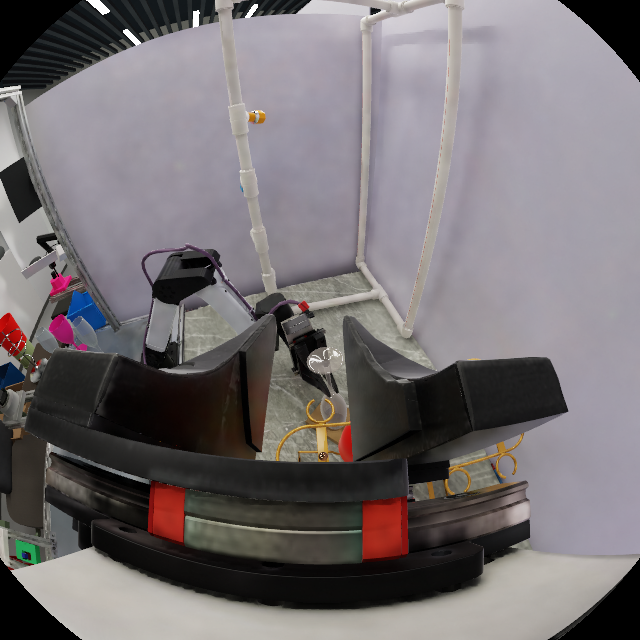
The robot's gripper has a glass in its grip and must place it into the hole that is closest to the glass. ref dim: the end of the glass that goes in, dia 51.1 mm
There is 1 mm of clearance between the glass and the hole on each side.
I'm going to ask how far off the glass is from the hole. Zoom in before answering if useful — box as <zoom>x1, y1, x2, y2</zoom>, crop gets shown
<zoom>280, 370, 380, 470</zoom>
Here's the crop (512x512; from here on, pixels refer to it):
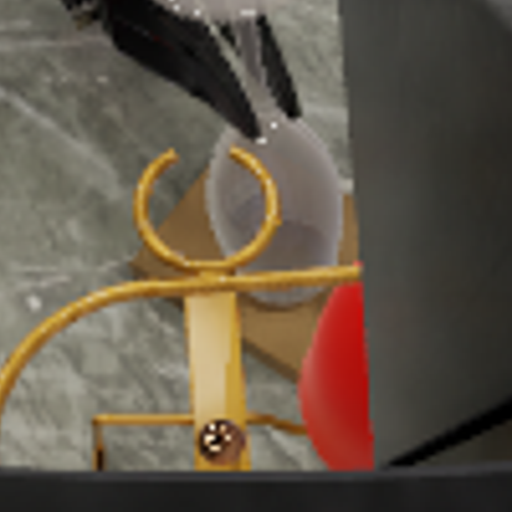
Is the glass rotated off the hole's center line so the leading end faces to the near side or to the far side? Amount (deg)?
8 degrees to the near side
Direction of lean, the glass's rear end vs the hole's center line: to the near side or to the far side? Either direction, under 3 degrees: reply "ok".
far side
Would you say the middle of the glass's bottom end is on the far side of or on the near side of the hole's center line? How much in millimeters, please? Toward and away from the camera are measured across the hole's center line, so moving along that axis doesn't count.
Unclear from this view: somewhere between 6.0 mm to the near side and 5.0 mm to the far side. A closer look or another angle would help.
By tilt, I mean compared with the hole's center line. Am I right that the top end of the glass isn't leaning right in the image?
Yes
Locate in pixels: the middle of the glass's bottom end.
(285, 260)
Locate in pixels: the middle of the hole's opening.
(276, 260)
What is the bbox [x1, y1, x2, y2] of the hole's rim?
[220, 210, 332, 312]
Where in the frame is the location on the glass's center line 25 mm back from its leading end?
(281, 233)
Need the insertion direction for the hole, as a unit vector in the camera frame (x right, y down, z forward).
[0.01, 0.68, 0.74]
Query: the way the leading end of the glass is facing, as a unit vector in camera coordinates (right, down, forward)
[0.12, 0.78, 0.62]
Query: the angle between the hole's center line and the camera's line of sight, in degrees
22
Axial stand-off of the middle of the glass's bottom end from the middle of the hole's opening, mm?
Hard to tell at this size: roughly 0 to 39 mm. A closer look would help.
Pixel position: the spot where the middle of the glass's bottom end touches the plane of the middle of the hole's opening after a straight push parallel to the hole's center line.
(285, 266)
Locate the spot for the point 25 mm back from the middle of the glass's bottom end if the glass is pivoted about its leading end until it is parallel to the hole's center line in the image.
(288, 240)
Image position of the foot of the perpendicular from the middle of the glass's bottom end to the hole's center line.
(276, 254)
